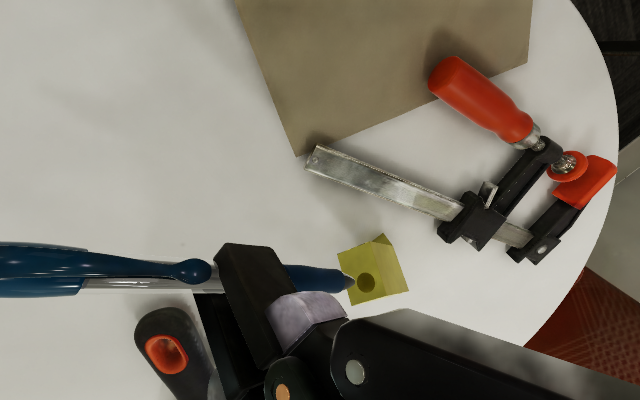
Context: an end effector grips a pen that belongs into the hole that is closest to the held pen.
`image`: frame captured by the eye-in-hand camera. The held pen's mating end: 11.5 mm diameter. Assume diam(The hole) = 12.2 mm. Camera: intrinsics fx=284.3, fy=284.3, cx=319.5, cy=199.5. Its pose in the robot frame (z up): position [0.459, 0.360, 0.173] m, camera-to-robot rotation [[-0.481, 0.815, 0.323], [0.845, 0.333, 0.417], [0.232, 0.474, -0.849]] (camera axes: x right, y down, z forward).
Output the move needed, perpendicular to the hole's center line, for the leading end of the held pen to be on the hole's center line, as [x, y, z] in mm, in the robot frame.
[5.0, -2.2, -2.3]
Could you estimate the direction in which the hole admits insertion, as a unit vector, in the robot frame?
[0.17, 0.87, -0.47]
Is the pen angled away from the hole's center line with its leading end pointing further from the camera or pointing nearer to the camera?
nearer
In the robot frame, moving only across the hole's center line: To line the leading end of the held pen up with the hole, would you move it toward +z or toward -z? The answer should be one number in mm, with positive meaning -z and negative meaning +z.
2.3
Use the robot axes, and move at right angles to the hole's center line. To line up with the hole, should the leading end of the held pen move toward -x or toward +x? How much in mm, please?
5.0 mm +x
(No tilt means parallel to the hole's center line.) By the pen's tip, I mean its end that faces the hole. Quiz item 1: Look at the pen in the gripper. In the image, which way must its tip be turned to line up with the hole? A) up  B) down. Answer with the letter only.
A
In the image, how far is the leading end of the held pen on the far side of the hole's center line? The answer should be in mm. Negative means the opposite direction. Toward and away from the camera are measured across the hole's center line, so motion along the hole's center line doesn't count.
-5.9
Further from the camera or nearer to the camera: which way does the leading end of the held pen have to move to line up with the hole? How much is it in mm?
5.9 mm further
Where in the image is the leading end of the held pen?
(352, 281)
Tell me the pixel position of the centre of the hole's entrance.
(365, 282)
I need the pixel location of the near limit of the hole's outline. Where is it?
(374, 281)
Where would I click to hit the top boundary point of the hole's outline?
(364, 272)
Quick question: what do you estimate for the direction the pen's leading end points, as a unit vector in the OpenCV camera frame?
[0.61, 0.24, 0.76]
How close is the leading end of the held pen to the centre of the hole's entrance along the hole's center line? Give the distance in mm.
29.8 mm
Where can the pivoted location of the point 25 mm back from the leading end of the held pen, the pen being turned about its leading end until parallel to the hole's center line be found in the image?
(327, 283)
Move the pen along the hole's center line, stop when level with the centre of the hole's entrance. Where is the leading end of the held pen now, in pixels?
(374, 280)
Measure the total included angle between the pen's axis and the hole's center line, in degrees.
5
